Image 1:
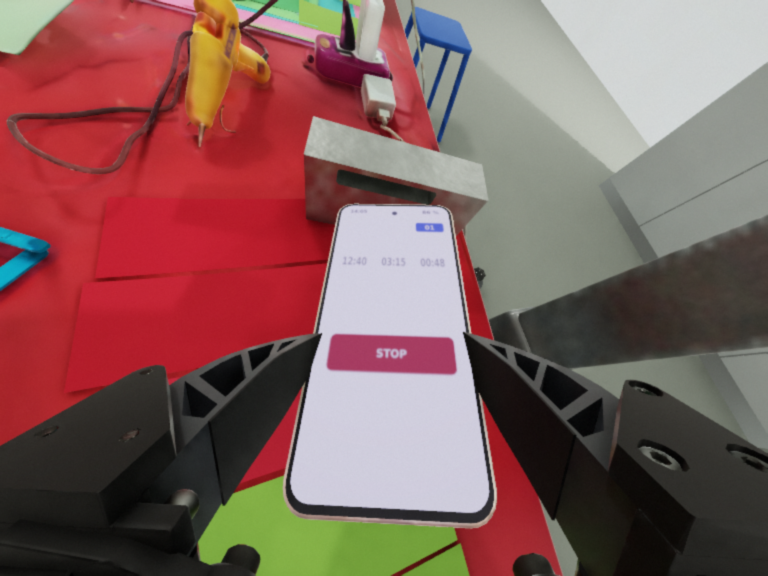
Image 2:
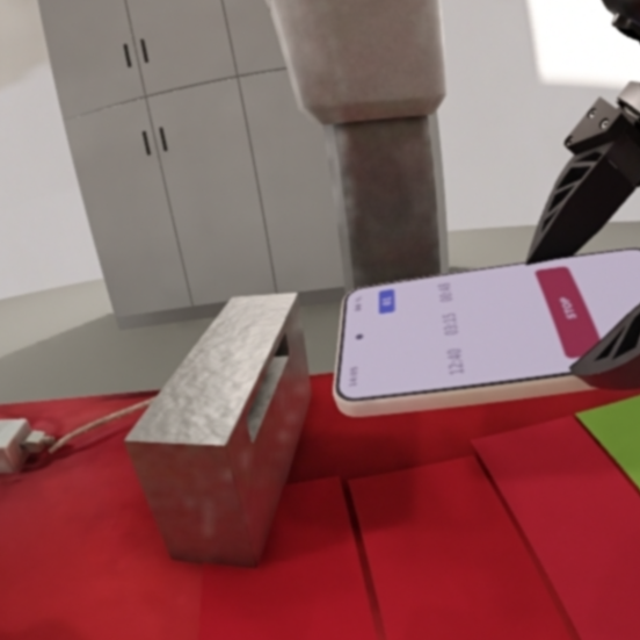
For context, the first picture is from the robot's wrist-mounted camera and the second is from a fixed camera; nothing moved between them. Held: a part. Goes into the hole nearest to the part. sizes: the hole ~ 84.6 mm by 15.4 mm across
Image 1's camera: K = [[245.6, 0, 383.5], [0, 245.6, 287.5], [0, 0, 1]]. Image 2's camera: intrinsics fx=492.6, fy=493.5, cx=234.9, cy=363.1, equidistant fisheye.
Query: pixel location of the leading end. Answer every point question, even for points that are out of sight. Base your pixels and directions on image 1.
[394, 208]
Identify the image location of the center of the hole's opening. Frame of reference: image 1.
[387, 188]
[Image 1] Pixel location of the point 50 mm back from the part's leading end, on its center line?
[393, 263]
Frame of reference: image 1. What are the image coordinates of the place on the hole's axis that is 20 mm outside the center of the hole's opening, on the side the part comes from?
[386, 206]
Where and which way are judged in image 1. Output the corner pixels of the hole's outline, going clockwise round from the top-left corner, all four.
[337, 168], [437, 193], [430, 205], [335, 183]
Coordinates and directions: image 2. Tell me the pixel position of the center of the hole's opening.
[271, 381]
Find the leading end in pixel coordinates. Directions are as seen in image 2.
[339, 348]
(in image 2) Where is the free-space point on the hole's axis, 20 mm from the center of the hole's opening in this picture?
[310, 380]
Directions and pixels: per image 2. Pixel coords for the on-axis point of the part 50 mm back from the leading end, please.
[445, 333]
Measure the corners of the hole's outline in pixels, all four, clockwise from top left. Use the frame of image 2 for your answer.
[285, 330], [289, 354], [252, 446], [245, 417]
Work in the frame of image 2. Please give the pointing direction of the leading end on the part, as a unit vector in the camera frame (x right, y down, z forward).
[-0.90, 0.12, 0.42]
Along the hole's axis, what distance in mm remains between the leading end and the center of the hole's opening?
36 mm
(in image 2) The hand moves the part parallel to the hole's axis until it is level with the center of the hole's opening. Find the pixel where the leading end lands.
[267, 350]
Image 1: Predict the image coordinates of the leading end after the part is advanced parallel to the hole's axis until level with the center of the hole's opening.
[395, 173]
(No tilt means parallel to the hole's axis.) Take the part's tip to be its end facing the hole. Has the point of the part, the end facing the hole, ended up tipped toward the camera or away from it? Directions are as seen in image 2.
Away from it
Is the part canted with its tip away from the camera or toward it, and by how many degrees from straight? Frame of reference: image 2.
Tip away from the camera, 5.6°
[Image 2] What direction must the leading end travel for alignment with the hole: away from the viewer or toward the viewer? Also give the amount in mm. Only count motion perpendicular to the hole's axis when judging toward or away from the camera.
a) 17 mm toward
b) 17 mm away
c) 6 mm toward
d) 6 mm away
d
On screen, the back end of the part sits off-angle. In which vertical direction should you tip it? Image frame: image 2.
Down
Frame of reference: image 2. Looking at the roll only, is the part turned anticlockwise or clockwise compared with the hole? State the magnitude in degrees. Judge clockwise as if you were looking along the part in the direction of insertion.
Anticlockwise, 16.1 degrees
